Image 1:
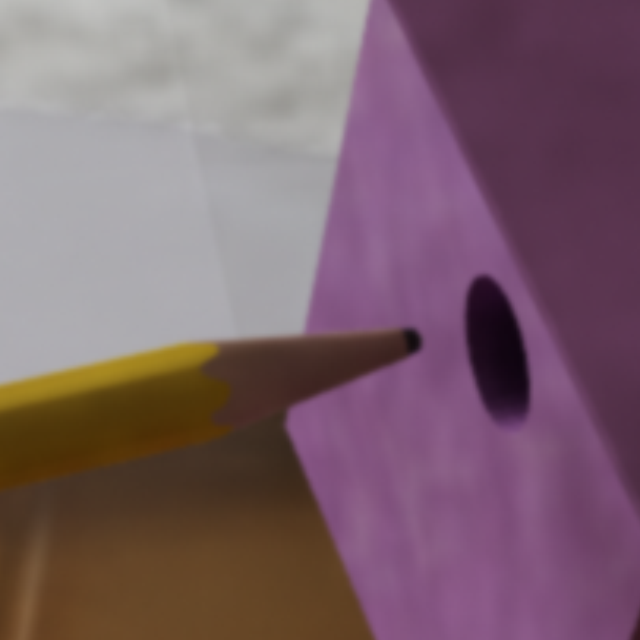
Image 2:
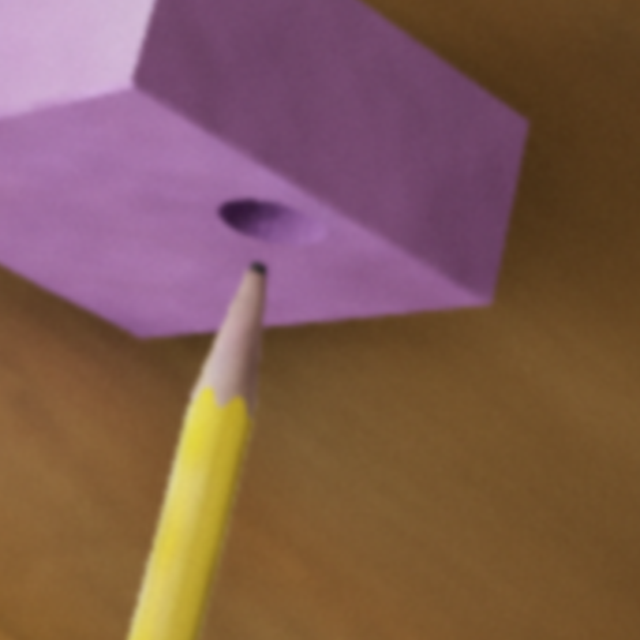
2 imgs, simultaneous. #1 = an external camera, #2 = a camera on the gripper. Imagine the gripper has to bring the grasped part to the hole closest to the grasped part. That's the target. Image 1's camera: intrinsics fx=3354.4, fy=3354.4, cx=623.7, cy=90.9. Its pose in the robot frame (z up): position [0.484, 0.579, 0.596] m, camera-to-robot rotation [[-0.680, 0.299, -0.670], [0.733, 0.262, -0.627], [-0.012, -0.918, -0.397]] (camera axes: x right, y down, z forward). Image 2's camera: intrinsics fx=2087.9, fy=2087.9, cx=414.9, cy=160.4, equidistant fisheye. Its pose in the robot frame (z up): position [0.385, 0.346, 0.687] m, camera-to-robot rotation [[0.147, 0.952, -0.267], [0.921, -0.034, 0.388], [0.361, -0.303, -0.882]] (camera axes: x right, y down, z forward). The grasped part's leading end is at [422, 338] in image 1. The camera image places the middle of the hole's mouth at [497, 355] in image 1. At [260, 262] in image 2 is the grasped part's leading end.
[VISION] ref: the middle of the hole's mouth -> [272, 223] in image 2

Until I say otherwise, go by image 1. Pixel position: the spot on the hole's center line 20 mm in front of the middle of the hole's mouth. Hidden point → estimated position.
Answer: [243, 414]
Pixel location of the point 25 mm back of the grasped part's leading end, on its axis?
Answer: [94, 416]
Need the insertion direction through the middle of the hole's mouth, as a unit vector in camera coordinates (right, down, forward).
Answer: [0.90, -0.18, 0.39]
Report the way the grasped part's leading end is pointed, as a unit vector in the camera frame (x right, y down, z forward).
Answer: [0.91, -0.19, 0.37]
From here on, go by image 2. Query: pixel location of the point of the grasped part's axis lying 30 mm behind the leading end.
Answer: [188, 528]
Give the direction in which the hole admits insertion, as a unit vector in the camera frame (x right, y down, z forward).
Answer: [0.20, -0.90, 0.39]
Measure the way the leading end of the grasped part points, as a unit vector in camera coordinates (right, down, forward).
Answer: [0.22, -0.90, 0.38]
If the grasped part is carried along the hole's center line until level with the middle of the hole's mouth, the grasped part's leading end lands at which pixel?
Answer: [271, 214]
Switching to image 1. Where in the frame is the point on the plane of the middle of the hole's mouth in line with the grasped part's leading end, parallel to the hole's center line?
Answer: [491, 323]
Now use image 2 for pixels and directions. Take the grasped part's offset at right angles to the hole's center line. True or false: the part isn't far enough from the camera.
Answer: True
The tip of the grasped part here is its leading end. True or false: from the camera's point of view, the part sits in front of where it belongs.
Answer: True
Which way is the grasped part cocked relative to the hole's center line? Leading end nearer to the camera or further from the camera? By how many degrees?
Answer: nearer, 0.8 degrees
